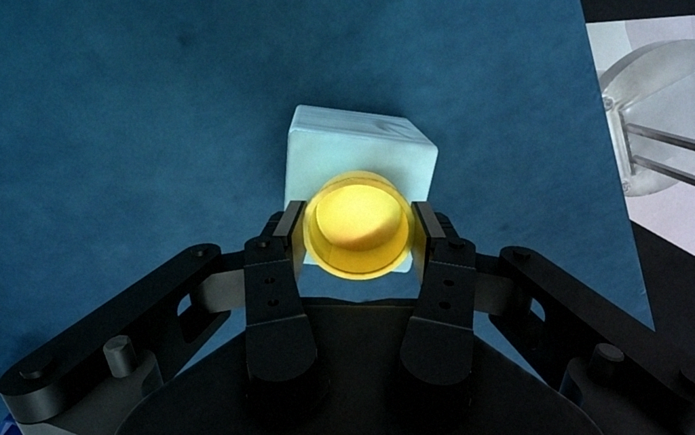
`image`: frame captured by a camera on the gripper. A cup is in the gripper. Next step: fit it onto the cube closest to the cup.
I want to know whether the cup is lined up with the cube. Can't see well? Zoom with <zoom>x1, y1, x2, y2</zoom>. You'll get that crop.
<zoom>230, 0, 560, 330</zoom>
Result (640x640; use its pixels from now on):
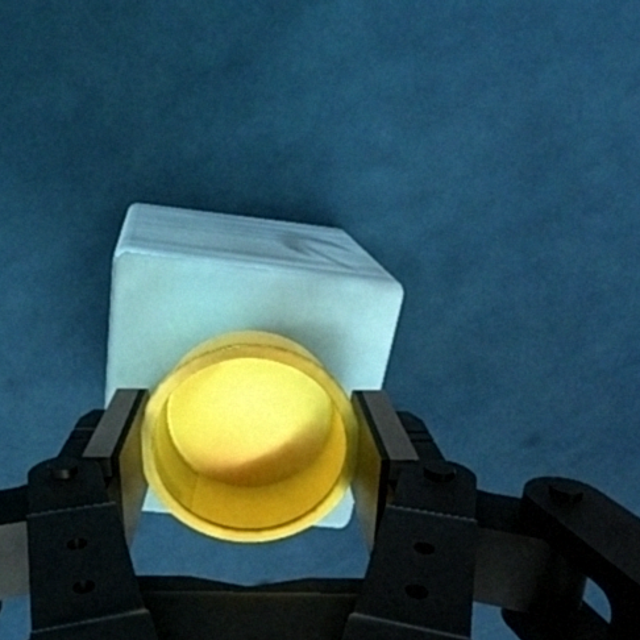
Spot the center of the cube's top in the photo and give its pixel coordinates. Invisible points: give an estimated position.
(244, 405)
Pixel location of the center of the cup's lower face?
(248, 413)
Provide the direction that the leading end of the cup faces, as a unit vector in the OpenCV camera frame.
[0.03, -0.43, 0.90]
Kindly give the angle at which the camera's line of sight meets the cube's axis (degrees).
25.0
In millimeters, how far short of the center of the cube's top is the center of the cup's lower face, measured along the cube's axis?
11.9 mm
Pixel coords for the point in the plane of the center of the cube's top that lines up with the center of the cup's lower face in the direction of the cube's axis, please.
(244, 393)
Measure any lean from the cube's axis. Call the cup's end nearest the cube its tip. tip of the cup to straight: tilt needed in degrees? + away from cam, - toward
-1.7°
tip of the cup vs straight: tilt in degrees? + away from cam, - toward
+1.7°
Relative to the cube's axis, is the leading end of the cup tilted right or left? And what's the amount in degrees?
5.3 deg right
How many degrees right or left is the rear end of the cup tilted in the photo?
5.3° left.
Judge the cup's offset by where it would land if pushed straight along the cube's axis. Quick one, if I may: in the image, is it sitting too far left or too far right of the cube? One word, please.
right
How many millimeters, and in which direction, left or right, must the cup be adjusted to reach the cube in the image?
0.7 mm, left
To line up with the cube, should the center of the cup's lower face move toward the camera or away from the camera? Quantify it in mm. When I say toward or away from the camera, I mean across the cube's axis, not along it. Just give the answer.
3.3 mm away
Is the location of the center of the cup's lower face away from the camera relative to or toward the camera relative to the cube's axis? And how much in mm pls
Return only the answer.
3.3 mm toward
